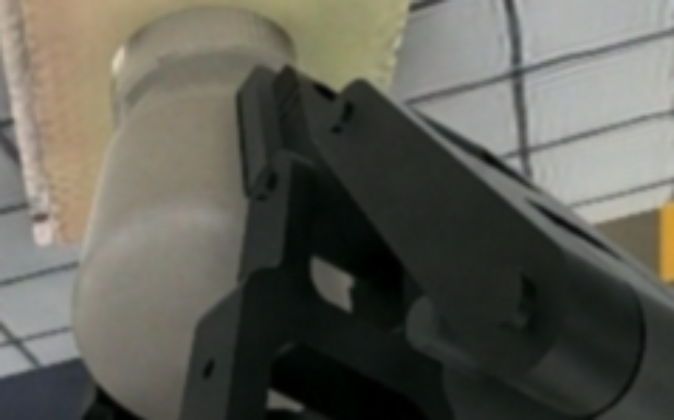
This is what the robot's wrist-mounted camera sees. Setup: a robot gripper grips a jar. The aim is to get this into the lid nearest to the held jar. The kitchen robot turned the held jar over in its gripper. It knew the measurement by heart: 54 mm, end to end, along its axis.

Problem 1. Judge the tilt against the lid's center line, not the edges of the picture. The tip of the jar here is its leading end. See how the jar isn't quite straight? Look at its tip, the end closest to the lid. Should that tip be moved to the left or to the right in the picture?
Left
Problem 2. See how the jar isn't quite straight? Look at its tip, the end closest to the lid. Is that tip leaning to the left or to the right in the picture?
Right
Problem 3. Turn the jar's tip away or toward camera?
toward
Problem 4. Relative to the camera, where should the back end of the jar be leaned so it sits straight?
Away from the camera
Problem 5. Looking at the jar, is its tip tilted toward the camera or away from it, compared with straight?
away
